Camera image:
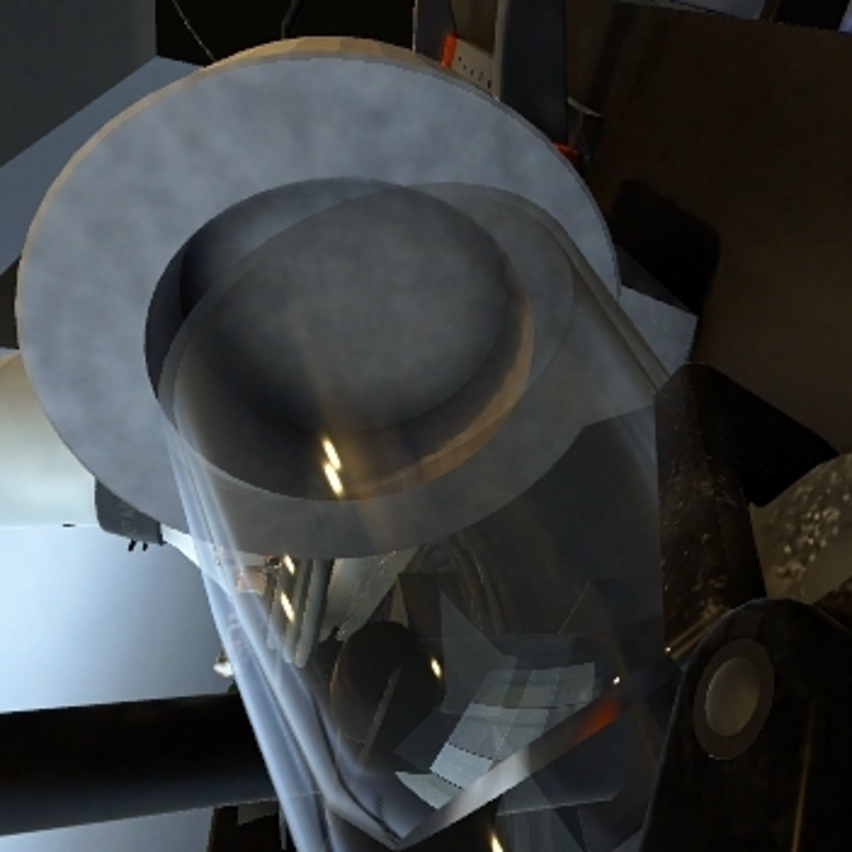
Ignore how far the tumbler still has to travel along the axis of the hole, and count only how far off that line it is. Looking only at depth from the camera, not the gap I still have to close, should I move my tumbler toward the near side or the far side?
Toward the far side.
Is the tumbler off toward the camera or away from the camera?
toward the camera
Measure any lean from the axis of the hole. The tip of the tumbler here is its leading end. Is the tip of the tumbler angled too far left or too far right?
Too far left
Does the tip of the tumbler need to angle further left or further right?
Further right
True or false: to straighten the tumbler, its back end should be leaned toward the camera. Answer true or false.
true
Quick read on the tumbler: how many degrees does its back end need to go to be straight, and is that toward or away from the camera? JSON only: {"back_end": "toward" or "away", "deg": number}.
{"back_end": "toward", "deg": 17}
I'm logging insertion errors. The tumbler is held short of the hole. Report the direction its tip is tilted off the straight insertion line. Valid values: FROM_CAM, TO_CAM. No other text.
TO_CAM
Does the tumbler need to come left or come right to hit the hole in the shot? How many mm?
Left, 9 mm
